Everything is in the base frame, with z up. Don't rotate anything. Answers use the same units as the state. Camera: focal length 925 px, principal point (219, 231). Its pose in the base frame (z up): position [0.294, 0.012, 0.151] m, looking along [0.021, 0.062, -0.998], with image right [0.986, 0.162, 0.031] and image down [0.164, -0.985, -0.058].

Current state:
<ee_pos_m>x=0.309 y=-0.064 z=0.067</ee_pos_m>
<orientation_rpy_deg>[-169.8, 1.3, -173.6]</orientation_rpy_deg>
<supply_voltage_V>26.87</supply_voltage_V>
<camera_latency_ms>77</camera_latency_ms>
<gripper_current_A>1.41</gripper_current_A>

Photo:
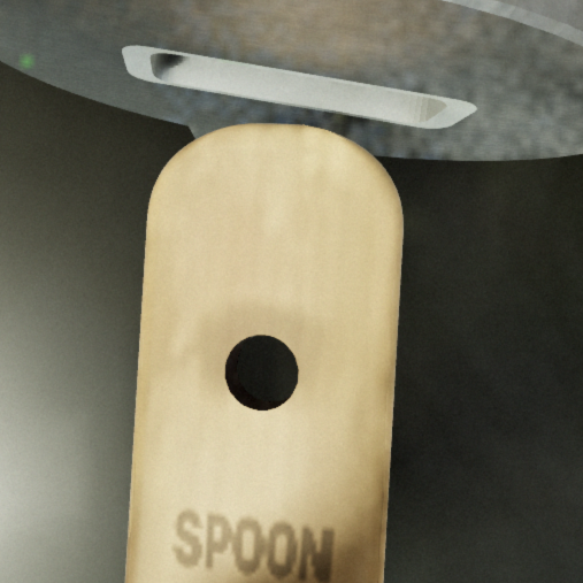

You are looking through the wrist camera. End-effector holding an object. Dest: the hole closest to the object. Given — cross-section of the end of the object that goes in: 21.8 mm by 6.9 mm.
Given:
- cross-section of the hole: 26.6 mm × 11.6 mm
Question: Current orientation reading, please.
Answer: [-169.8, 1.3, -173.6]
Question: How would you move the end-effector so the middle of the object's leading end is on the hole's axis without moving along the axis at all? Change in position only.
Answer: x=0.001 y=0.000 z=-0.004
